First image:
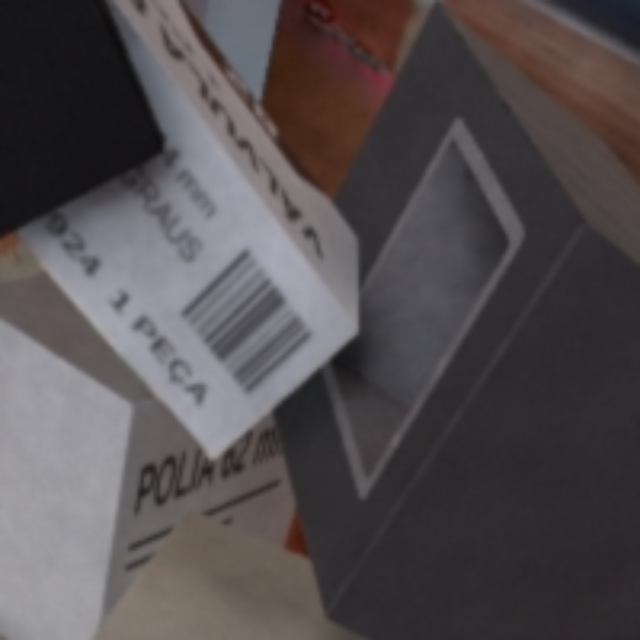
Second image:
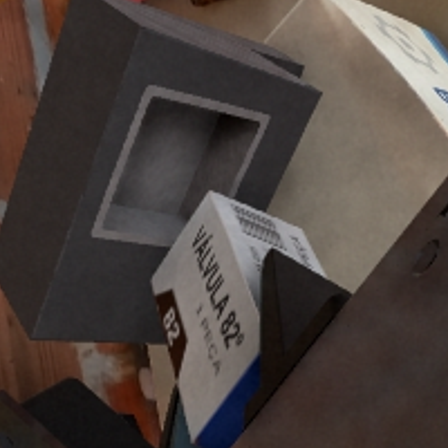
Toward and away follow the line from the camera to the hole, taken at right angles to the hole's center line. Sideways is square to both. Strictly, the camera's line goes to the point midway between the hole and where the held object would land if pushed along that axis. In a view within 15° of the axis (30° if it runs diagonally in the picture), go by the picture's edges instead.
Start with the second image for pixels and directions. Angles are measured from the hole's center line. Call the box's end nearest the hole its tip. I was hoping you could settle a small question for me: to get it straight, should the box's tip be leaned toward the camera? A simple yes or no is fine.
Yes
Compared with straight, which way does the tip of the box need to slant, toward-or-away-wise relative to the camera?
Toward the camera
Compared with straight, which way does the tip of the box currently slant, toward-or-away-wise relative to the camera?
Away from the camera
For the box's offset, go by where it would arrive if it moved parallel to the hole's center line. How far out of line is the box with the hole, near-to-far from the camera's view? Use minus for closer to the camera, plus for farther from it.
+28 mm
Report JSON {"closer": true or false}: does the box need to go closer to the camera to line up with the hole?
{"closer": true}
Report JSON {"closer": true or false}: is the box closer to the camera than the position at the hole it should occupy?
{"closer": false}
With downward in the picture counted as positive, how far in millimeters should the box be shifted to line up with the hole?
-8 mm
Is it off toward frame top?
No
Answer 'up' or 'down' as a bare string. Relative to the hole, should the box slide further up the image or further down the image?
up
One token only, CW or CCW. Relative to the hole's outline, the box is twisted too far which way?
CW
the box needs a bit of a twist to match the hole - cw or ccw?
ccw
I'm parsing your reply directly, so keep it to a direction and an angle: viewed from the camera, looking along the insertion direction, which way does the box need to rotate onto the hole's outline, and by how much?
counterclockwise 6°
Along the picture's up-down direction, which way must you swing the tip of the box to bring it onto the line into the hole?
Downward
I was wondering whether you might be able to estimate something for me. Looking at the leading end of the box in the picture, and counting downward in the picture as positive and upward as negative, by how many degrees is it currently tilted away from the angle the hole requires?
-14°
